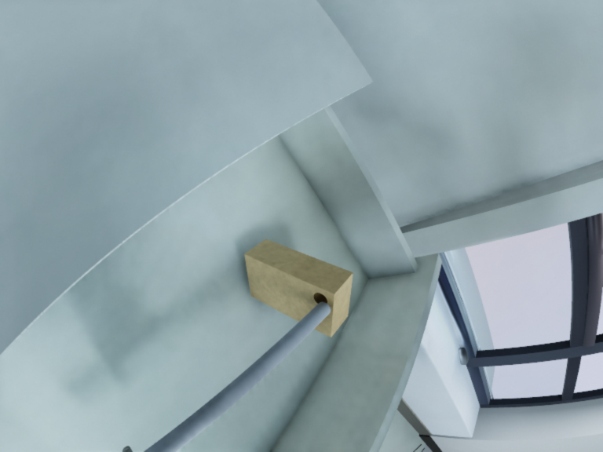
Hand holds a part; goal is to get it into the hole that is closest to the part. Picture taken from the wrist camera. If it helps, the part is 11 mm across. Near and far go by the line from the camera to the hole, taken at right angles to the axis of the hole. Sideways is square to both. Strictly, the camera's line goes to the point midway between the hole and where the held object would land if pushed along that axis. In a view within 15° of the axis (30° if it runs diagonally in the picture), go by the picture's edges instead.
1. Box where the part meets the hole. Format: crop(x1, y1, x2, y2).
crop(250, 270, 350, 370)
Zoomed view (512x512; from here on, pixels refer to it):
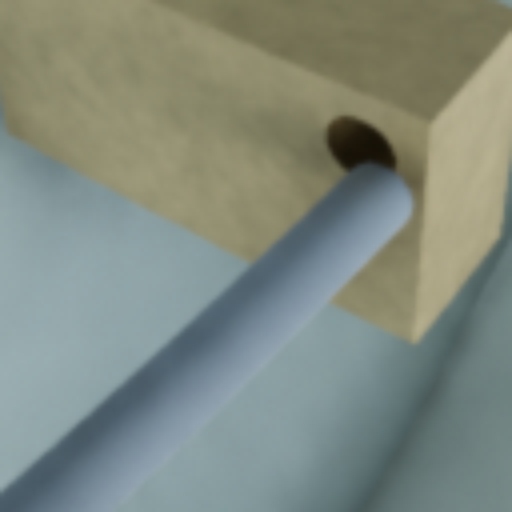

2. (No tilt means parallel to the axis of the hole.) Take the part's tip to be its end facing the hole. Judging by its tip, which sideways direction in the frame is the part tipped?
Right

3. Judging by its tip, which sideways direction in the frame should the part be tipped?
Left

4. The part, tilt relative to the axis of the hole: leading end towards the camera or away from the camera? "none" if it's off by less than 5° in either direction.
none

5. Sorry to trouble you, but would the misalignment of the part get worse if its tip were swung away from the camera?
No
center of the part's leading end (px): [387, 187]
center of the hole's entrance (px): [360, 150]
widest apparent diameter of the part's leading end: 71 px
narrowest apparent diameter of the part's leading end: 40 px
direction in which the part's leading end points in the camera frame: [0.63, -0.42, 0.65]
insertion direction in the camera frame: [0.58, -0.41, 0.71]
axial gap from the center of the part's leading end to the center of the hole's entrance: 0.2 cm
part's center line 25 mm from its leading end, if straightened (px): [291, 293]
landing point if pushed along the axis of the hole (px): [393, 180]
